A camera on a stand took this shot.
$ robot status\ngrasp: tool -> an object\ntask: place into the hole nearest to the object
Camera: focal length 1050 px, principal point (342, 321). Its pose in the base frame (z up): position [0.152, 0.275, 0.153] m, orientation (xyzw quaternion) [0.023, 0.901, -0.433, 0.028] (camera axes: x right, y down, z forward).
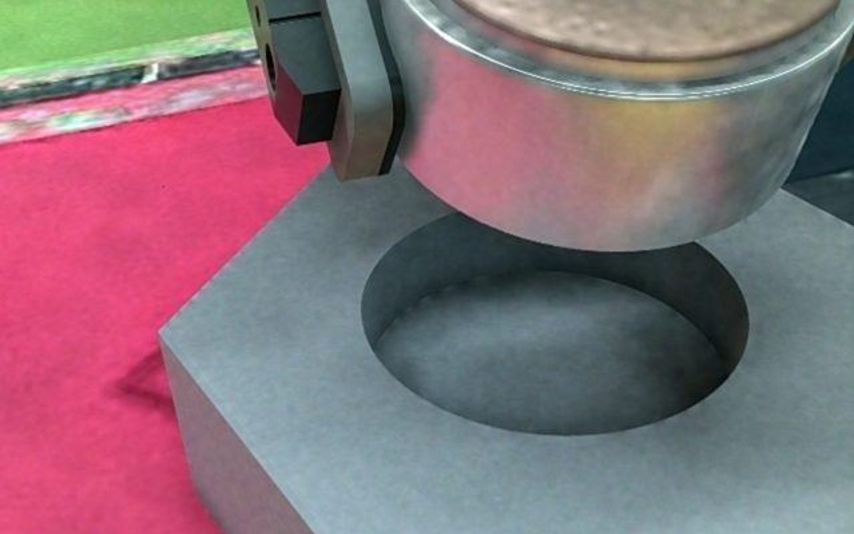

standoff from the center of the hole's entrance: 39 mm
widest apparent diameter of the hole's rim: 387 px
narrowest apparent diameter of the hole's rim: 235 px
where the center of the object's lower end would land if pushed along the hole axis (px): (565, 317)
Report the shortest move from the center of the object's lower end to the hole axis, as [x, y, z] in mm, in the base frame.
[1.9, -4.7, 0.0]
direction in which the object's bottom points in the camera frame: [0.00, 0.62, 0.78]
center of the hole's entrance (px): (549, 301)
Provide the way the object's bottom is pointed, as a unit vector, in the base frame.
[0.06, -0.23, -0.97]
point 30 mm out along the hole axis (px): (560, 142)
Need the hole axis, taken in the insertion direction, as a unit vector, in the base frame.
[0.00, 0.00, -1.00]
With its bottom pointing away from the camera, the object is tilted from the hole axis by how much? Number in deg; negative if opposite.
12
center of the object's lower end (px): (583, 100)
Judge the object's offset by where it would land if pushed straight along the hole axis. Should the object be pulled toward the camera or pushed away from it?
pushed
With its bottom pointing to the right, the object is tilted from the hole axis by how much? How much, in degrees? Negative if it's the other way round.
-6
